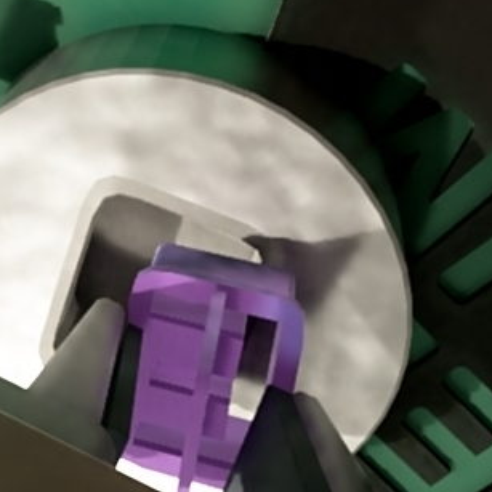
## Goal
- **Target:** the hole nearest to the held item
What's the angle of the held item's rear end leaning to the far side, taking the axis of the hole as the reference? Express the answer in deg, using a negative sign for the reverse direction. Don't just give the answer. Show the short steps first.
If it were straight, the held item would be seen about 34° from end-on
It's seen about 30° from end-on
Its rear end leans 34 - 30 = 4° to the near side, so its leading end points to the far side
Answer: -4

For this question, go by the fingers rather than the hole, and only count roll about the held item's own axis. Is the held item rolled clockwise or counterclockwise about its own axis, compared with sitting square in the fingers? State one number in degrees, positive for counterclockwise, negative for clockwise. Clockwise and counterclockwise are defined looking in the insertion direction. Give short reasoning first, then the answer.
Across its leading end, its midline runs from (145,321) to (281,353)
Square in the fingers, that would run from (149,307) to (276,367)
So it's rolled about 14° counterclockwise
Answer: 14

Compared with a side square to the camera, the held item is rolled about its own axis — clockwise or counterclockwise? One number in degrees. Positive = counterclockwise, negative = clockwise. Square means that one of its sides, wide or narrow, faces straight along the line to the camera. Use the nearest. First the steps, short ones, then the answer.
Across its leading end, its midline runs from (145,321) to (281,353)
Square to the camera, that would run from (145,320) to (281,354)
So it's rolled about 1° counterclockwise
Answer: 1

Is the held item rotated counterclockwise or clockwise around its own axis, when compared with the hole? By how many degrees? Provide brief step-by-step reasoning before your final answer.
Across its leading end, its midline runs from (145,321) to (281,353)
Matched to the hole, that would run from (148,309) to (277,364)
So it's rolled about 11° counterclockwise
Answer: counterclockwise, 11 degrees

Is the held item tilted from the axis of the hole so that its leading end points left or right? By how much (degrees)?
right, 1 degree
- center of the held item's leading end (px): (212,337)
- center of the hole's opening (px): (151,306)
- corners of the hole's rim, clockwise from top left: (104,184), (271,250), (197,423), (41,358)
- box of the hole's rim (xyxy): [41, 184, 271, 423]
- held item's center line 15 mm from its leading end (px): (200,400)
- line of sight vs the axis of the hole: 33 degrees
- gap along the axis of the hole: 3.5 mm
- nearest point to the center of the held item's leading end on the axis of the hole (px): (147,320)
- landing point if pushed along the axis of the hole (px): (215,322)
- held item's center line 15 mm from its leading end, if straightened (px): (200,409)
